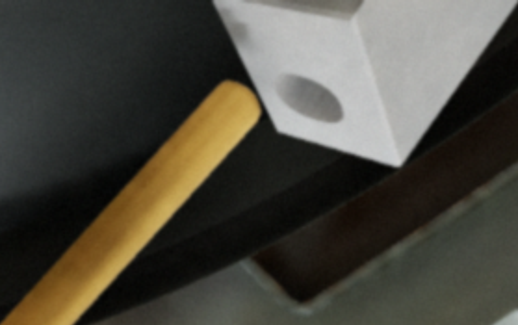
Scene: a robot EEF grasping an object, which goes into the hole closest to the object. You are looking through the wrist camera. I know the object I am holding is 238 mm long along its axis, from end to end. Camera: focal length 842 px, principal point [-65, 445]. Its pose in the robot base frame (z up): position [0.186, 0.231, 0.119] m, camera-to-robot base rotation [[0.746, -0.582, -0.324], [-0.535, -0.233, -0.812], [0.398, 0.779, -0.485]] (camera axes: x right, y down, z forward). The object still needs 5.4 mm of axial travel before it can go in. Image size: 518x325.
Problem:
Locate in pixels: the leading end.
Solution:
[244, 95]
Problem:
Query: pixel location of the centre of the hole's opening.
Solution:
[307, 98]
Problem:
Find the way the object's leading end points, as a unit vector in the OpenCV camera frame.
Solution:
[0.67, -0.73, -0.12]
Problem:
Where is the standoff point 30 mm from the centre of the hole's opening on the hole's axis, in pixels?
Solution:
[181, 281]
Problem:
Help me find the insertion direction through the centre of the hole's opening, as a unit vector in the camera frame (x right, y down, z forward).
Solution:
[0.55, -0.83, -0.13]
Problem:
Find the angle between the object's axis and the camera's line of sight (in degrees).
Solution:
68
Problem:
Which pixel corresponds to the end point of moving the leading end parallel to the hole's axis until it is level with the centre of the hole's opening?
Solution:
[268, 60]
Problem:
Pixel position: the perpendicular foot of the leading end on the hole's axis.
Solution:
[284, 132]
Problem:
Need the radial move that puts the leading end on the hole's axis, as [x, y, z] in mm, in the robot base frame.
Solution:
[1.7, -6.8, 4.3]
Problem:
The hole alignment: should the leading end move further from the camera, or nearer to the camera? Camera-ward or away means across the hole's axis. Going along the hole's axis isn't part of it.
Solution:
Further
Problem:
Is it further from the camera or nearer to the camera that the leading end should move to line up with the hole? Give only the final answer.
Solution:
Further
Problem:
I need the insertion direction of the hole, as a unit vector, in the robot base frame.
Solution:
[0.93, 0.00, -0.36]
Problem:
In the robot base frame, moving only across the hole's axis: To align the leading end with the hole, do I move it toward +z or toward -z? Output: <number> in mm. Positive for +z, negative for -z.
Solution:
+4.3
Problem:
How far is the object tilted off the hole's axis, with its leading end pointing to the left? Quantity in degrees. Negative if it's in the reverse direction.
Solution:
-9
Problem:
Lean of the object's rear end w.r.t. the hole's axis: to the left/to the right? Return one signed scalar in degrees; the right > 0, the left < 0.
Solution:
-9
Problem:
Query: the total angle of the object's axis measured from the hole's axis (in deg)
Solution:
9
